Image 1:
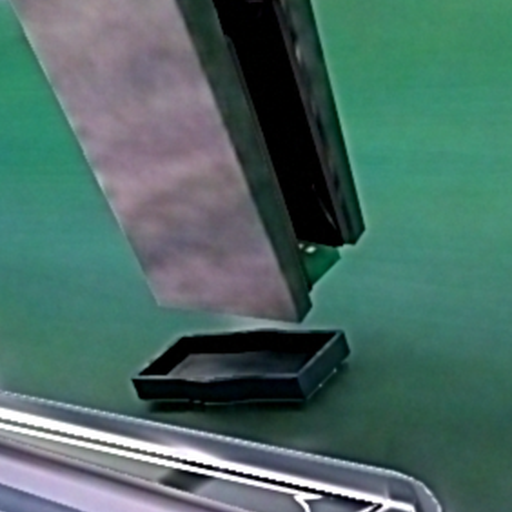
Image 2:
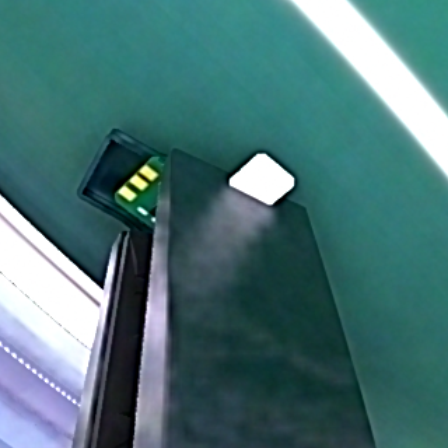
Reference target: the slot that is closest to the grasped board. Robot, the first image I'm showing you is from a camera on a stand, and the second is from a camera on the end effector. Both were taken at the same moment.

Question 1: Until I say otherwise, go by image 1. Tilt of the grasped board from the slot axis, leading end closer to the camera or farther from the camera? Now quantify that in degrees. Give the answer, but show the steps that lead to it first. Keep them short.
Leading end at [254, 260]
10 mm back along its center line: [232, 208]
If it were straight, that would be at [234, 201]
The difference has a component of 4.3 px closer to the camera
At about 1.87 px/mm, that's 4.3 / 1.87 = 2.3 mm
Its rear end leans asin(2.3 / 10) = 13° that way, so its leading end points farther from the camera
Final answer: farther, 13°
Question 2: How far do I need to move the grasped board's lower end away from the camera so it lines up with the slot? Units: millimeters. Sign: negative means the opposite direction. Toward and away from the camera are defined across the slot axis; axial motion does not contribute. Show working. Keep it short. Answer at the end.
Image 1: leading end at [254, 260], slot at [236, 354]
Image 2: leading end at [200, 224], slot at [166, 205]
Let g be the gap along the axis, d the offset away from image 1's camera, and s the offset to the right in image 1
s ≈ 7.5 mm
In image 1 it looks 13.0 mm out along the axis: 0.93 g + 0.38 d - 0.01 s = 13.0
In image 2 it looks 1.6 mm out along the axis: 0.39 g - 0.83 d - 0.4 s = 1.6
Solving: g = 13.7 mm, d = 0.9 mm
Final answer: -0.9
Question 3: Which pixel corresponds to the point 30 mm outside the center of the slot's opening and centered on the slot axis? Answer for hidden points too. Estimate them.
[173, 179]
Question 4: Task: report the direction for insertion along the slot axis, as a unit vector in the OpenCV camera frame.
[0.22, 0.88, 0.42]
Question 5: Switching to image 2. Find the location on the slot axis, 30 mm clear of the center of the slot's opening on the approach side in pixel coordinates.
[145, 283]
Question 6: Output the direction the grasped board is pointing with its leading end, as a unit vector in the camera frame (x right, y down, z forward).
[0.09, -0.45, 0.89]
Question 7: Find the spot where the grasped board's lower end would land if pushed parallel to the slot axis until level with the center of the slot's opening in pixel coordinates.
[203, 195]
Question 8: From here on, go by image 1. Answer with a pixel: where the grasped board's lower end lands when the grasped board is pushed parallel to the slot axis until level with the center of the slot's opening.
[280, 337]
